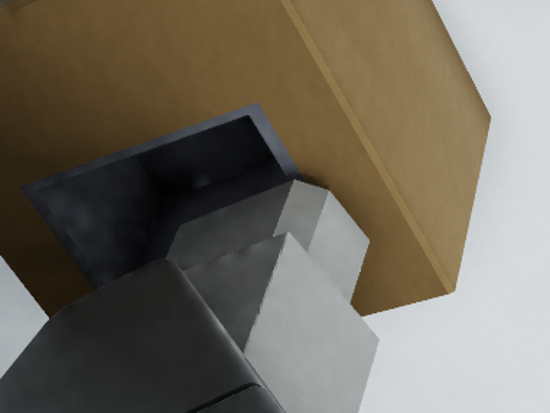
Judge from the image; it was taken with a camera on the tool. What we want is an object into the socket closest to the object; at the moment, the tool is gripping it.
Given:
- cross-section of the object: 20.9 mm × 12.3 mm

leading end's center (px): (264, 236)
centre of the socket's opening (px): (178, 214)
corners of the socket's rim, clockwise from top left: (35, 189), (248, 114), (326, 240), (117, 301)
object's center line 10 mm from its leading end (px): (231, 321)
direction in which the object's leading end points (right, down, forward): [0.27, -0.72, 0.64]
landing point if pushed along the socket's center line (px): (266, 229)
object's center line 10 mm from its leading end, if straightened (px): (235, 315)
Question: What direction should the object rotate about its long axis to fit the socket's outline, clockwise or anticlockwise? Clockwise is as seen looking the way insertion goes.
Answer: clockwise
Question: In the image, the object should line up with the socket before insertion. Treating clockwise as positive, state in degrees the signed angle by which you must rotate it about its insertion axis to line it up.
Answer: +7°
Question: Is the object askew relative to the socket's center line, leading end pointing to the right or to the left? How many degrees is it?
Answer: 0°
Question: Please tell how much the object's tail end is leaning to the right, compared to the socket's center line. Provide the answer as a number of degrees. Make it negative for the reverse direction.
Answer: 0
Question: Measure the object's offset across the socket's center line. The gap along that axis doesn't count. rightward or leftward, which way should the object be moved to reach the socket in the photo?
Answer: leftward
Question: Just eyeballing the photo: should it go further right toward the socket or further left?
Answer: It should go further left.
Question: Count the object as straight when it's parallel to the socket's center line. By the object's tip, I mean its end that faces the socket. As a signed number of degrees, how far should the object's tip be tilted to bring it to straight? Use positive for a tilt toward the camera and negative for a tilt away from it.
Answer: -5°
